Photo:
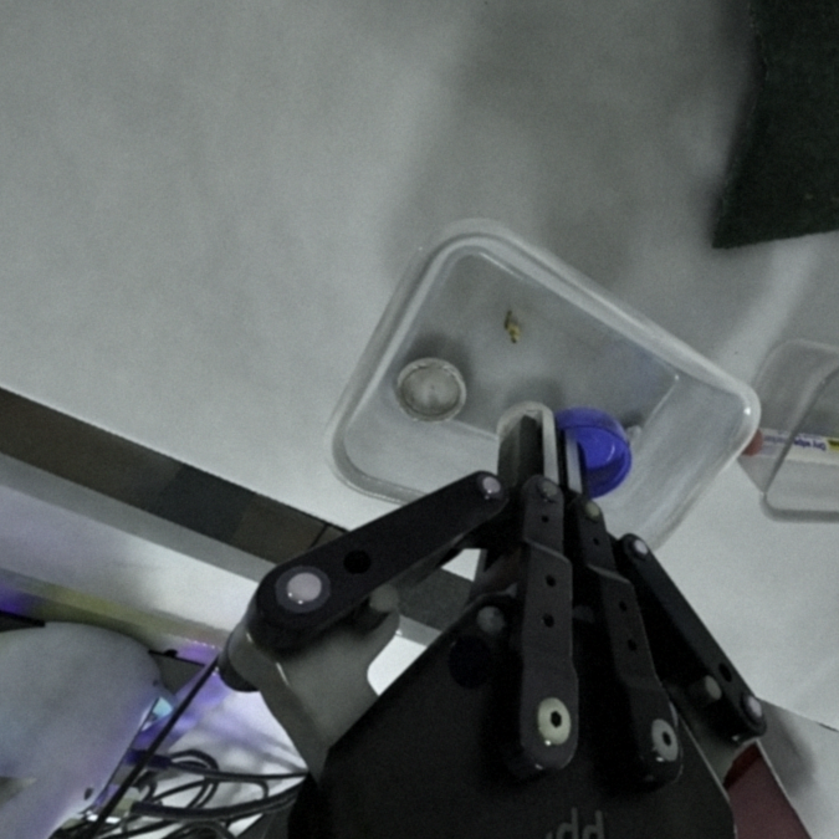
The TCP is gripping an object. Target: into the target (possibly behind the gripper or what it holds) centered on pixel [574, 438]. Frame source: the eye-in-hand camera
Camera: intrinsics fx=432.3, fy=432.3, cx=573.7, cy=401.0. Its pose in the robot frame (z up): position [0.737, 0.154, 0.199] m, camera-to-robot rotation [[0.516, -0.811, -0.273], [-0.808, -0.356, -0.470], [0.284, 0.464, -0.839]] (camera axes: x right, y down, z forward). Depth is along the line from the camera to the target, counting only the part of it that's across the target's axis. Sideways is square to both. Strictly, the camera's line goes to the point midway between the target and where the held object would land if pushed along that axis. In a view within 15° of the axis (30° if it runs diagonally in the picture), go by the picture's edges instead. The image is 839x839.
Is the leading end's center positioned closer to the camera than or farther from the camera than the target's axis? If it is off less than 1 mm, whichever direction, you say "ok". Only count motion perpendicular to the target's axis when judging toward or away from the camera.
Closer
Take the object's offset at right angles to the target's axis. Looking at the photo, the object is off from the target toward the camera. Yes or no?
Yes
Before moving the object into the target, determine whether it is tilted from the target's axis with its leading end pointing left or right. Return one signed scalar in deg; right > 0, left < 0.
14
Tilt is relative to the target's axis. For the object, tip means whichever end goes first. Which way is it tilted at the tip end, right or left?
right
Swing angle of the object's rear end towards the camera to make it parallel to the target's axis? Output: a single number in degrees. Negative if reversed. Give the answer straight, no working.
2
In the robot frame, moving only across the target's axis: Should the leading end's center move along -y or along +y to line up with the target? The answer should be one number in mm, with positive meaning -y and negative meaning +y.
1.6
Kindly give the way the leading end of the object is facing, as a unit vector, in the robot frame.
[0.22, -0.11, -0.97]
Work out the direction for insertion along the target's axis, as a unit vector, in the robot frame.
[0.00, 0.00, -1.00]
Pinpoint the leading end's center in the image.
(577, 446)
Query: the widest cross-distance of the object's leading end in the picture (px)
98
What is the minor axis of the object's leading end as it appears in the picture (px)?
74
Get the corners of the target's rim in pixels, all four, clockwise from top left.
(454, 201), (771, 410), (640, 567), (312, 474)
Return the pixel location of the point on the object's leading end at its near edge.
(558, 410)
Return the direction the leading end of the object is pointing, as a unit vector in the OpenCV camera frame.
[-0.07, -0.58, 0.81]
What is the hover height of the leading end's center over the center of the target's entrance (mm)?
7.6
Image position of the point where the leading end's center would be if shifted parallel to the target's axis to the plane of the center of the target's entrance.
(572, 436)
